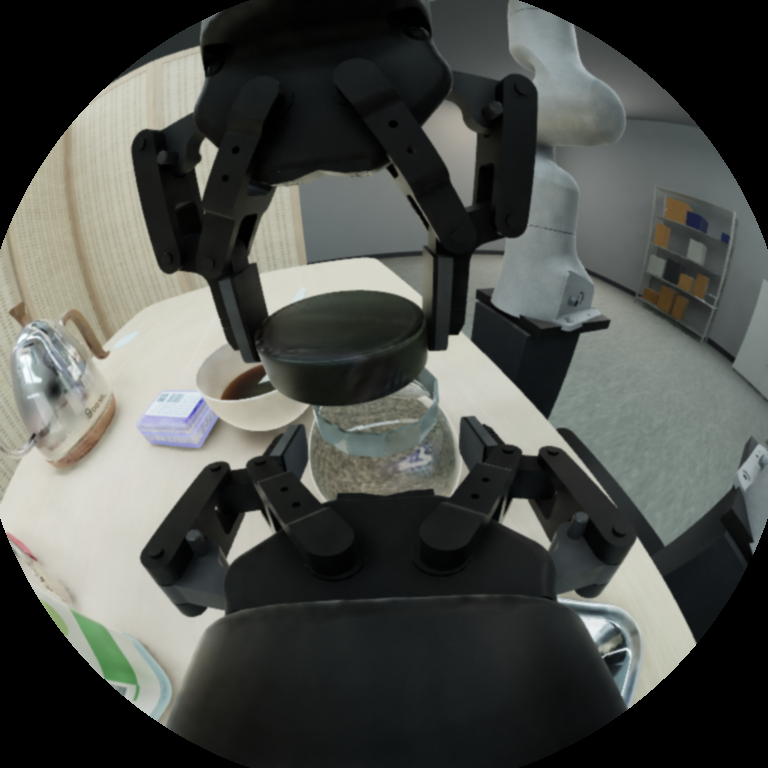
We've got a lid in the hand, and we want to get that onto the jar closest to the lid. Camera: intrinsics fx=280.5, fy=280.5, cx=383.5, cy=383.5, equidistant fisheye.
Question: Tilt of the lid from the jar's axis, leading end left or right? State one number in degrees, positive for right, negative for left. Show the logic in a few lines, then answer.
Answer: Leading end at x=346, y=353
10 mm back along its center line: x=343, y=331
If it were straight, that would be at x=343, y=331
The difference has a component of 0.1 px left
At about 2.49 px/mm, that's 0.1 / 2.49 = 0.0 mm
Its tail end leans asin(0.0 / 10) = 0° that way
So: 0
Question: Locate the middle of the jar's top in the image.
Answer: x=374, y=387
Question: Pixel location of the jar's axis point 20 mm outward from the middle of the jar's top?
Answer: x=371, y=350
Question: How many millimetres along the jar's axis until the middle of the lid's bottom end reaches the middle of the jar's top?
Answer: 20.8 mm
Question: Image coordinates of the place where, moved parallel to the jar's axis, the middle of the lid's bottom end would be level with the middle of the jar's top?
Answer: x=351, y=392
